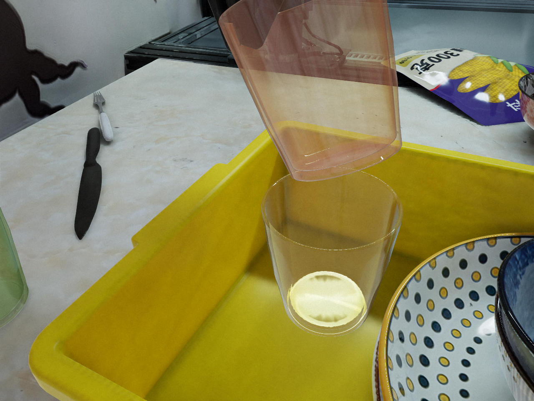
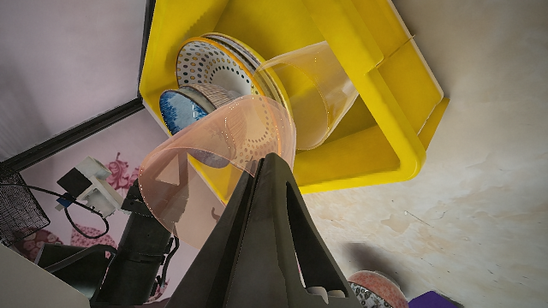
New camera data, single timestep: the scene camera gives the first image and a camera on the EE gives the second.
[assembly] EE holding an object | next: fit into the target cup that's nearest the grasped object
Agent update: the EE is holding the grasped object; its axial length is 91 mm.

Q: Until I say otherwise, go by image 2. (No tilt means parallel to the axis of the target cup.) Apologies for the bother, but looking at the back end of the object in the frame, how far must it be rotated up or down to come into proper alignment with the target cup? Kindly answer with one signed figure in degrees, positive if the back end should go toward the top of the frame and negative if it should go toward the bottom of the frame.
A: +12°
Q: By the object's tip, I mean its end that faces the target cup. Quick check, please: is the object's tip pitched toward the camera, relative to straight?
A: No
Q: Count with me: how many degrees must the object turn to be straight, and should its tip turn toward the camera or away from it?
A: 24 degrees, toward the camera.
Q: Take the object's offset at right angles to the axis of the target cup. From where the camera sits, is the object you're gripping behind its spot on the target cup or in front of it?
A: Behind
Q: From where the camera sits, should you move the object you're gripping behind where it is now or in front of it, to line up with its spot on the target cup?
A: In front
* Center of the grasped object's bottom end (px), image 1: x=345, y=161
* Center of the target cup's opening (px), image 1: x=330, y=203
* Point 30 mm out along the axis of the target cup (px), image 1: x=332, y=160
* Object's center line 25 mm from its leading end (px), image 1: x=333, y=118
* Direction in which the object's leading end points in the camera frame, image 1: [0.32, 0.92, 0.24]
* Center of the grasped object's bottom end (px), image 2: x=259, y=130
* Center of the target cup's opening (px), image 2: x=286, y=108
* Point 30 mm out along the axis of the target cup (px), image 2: x=263, y=126
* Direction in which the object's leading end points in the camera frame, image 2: [0.26, -0.55, 0.79]
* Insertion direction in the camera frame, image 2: [0.64, -0.55, 0.54]
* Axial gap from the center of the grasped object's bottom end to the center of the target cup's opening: 30.2 mm
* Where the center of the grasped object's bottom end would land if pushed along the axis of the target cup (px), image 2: x=282, y=112
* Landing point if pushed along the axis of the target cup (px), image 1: x=342, y=205
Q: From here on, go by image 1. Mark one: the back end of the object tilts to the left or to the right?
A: left
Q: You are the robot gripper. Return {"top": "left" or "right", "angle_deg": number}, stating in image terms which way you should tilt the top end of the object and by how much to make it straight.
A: {"top": "right", "angle_deg": 19}
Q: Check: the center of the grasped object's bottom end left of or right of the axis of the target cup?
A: Right
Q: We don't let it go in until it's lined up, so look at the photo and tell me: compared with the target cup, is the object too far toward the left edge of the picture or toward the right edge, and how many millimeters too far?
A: Toward the right edge, 7.3 mm
